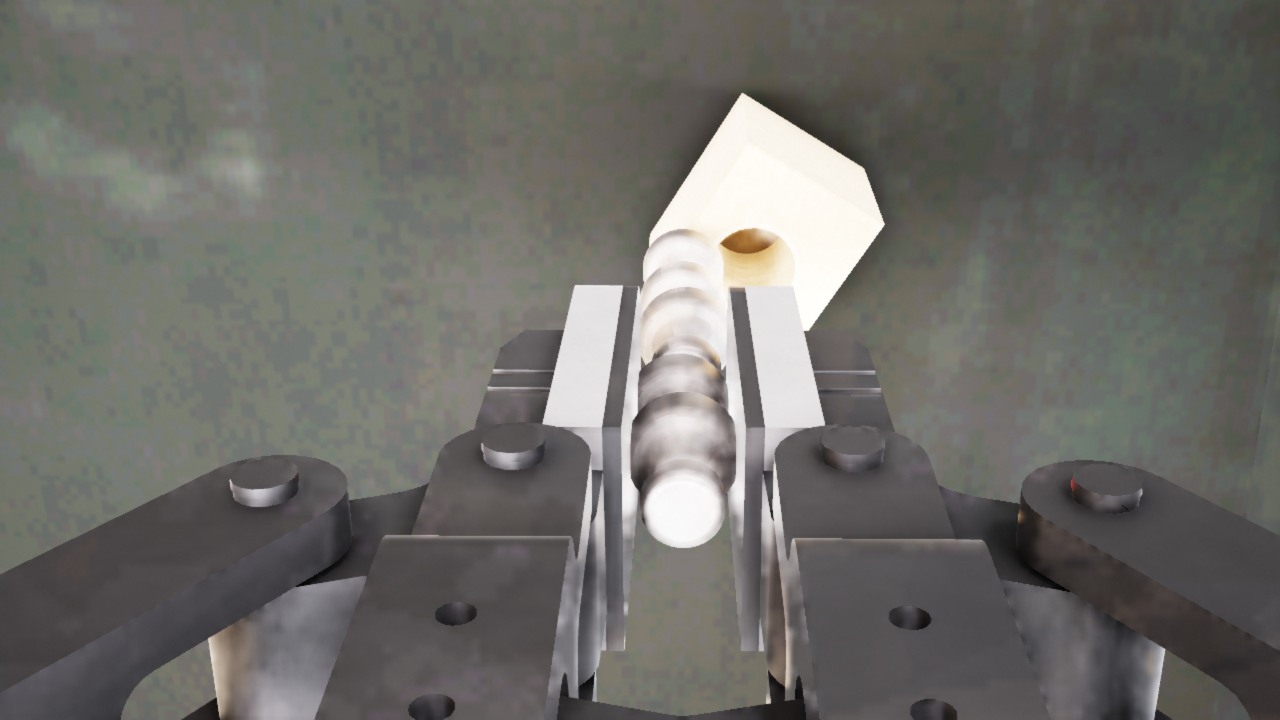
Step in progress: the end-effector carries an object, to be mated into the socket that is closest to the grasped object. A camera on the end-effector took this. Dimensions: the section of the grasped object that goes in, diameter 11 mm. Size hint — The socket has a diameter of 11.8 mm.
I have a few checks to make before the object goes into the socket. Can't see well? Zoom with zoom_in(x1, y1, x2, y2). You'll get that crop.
zoom_in(500, 100, 870, 470)
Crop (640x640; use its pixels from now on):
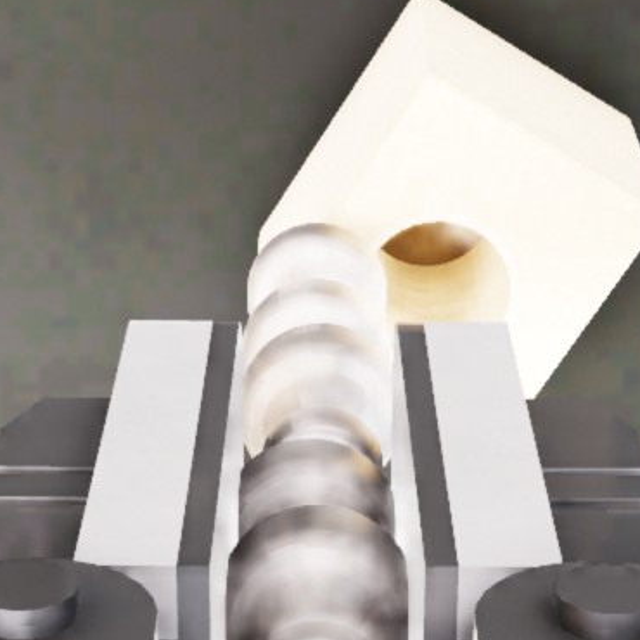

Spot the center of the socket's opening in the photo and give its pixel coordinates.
(436, 292)

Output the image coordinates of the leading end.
(316, 288)

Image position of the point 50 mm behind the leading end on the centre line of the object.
(315, 512)

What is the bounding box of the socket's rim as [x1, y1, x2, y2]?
[363, 221, 510, 360]

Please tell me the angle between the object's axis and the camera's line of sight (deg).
16°

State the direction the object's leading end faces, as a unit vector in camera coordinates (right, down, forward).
[0.03, -0.33, 0.94]

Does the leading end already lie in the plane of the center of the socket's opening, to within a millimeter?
yes

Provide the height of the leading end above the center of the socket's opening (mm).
0 mm

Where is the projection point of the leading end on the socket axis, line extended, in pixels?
(436, 294)

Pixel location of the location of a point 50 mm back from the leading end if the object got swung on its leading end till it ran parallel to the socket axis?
(310, 567)

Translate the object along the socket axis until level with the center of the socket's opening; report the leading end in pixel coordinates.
(316, 286)

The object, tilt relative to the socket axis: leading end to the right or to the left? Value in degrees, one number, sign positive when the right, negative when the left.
-1

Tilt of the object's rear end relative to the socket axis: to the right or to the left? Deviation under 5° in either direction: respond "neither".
neither

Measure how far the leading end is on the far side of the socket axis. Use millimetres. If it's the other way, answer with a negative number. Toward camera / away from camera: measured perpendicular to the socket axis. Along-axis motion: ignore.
-1

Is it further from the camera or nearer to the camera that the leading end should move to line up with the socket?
further

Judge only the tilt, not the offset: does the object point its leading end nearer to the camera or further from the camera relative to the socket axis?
further

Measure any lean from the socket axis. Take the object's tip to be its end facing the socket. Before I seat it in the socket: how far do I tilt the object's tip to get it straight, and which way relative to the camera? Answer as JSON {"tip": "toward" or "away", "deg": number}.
{"tip": "toward", "deg": 4}
